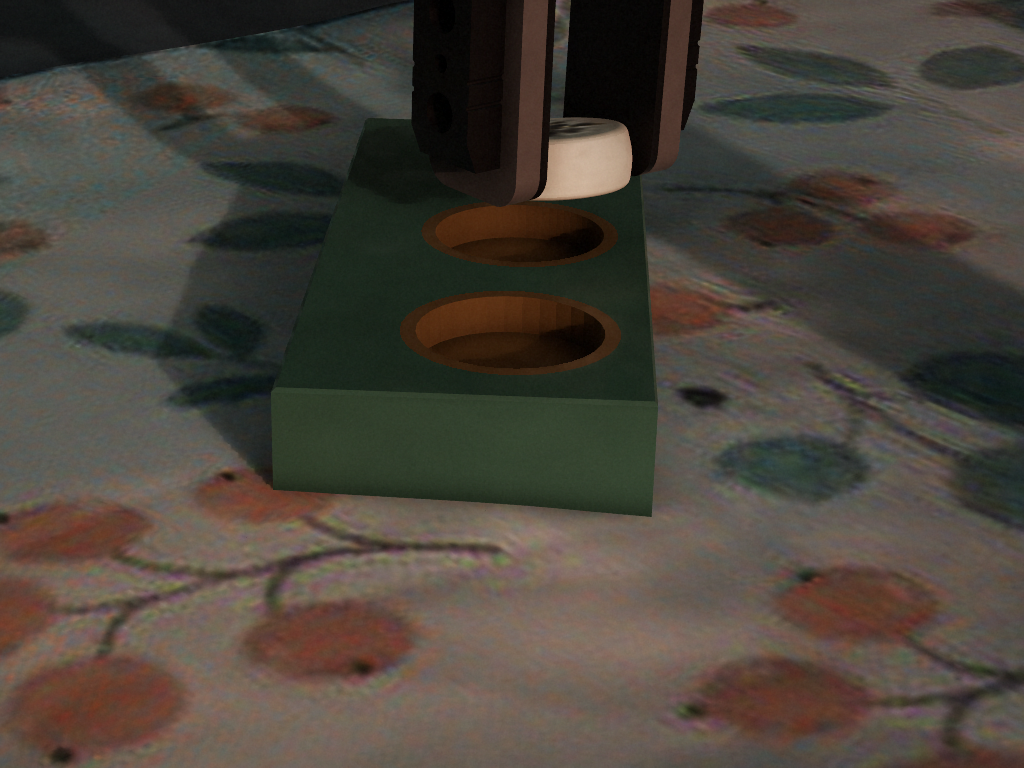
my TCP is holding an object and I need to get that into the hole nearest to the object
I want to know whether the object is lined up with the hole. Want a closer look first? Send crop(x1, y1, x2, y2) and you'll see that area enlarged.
crop(290, 0, 770, 480)
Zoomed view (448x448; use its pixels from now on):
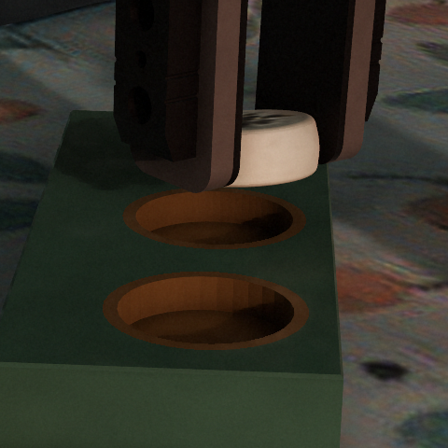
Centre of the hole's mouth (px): [214, 216]
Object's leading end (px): [251, 175]
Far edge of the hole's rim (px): [215, 191]
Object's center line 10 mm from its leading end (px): [248, 120]
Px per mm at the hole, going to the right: 5.5
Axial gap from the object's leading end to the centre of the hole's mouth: 9.3 mm
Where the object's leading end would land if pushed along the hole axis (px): [249, 224]
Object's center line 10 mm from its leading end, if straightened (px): [253, 121]
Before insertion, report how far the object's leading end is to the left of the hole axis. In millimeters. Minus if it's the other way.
-6.4
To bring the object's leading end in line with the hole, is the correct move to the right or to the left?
Left
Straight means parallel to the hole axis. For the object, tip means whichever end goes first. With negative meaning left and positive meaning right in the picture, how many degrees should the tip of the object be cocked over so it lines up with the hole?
-5°
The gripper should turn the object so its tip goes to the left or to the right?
So the tip goes to the left.
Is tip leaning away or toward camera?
toward
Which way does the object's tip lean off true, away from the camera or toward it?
Toward
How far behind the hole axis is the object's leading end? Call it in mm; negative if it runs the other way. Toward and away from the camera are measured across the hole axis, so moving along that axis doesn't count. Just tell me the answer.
-3.3
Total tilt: 9 degrees
